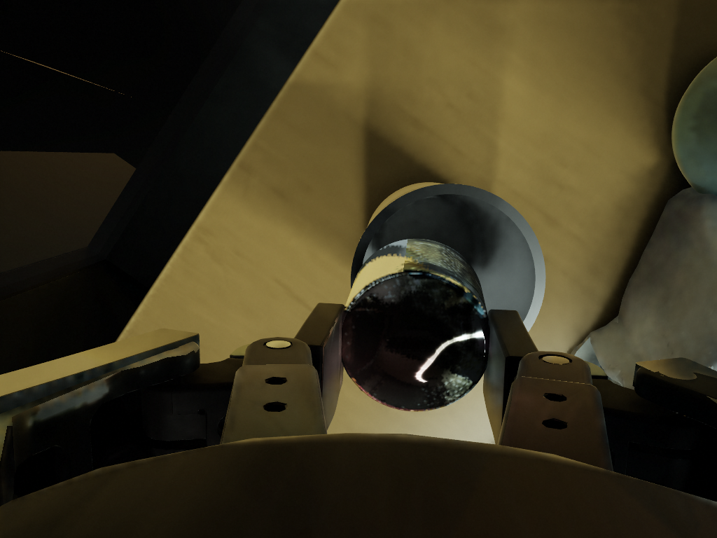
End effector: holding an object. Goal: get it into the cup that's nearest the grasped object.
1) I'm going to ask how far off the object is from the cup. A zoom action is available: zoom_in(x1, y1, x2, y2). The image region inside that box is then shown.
zoom_in(230, 70, 650, 490)
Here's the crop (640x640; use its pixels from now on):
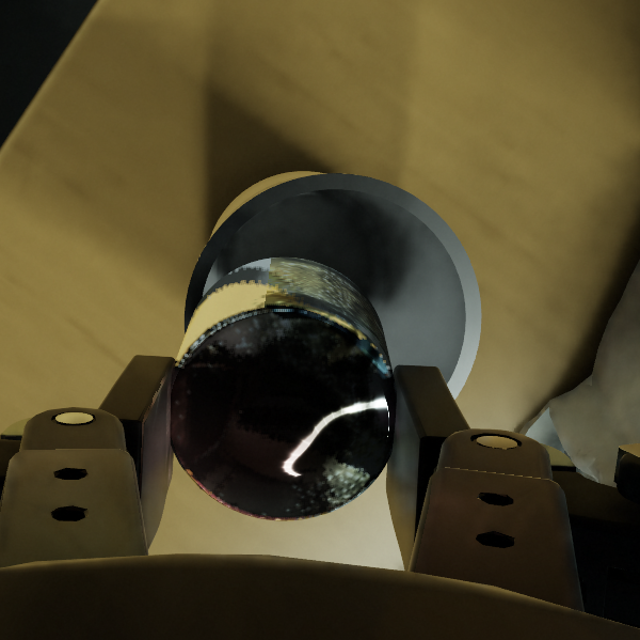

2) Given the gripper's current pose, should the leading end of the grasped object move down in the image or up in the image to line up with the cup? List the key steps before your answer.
Leading end at (284, 352), cup at (331, 322)
Gap along the axis ≈ 8.8 mm
Pushed straight in, it lands at (282, 342)
Its miss has a component of 20.3 px down in the image
Scale that way ≈ 5.01 px/mm
Offset = 20.3 / 5.01 = 4.1 mm
Answer: Up

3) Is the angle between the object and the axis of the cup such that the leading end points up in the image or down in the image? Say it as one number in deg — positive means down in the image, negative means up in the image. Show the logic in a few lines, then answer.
Leading end at (284, 352)
30 mm back along its center line: (280, 421)
If it were straight, that would be at (295, 395)
The difference has a component of 27.6 px down in the image
At about 6.17 px/mm, that's 27.6 / 6.17 = 4.5 mm
Its tail end leans asin(4.5 / 30) = 9° that way, so its leading end points up in the image
Answer: -9
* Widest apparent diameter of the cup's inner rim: 266 px
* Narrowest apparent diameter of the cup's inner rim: 258 px
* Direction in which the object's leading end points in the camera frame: [0.11, -0.32, 0.94]
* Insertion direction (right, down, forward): [0.03, -0.17, 0.98]
